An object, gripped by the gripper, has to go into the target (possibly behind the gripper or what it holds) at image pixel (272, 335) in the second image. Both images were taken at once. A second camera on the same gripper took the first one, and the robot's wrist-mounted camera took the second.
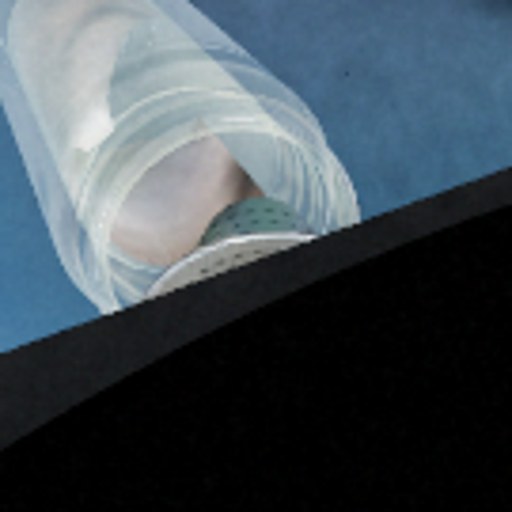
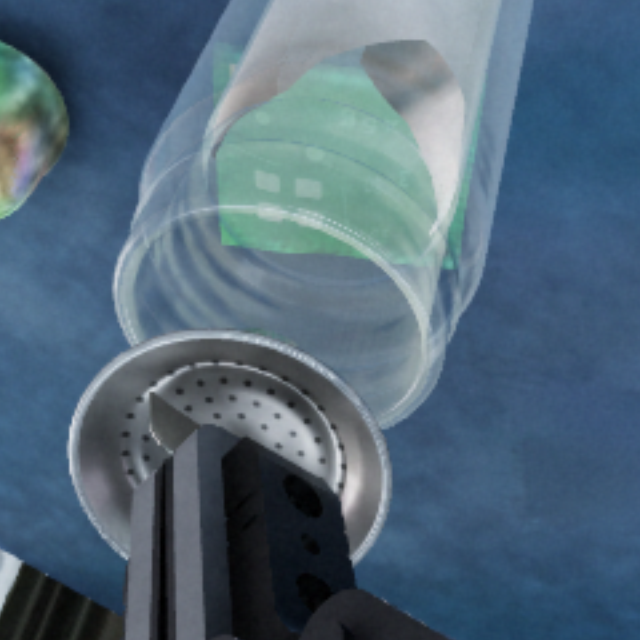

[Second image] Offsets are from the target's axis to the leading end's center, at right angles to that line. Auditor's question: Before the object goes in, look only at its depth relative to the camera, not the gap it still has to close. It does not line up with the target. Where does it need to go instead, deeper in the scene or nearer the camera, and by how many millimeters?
Nearer the camera, 5 mm
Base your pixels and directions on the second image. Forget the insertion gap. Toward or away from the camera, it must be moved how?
Toward the camera
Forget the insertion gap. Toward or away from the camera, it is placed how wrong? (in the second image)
Too far away from the camera
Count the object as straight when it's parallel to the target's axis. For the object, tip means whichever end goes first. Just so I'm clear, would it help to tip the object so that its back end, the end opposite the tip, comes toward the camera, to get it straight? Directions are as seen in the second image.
No
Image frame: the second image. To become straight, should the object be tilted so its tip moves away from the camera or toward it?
It should be tilted so its tip moves toward the camera.
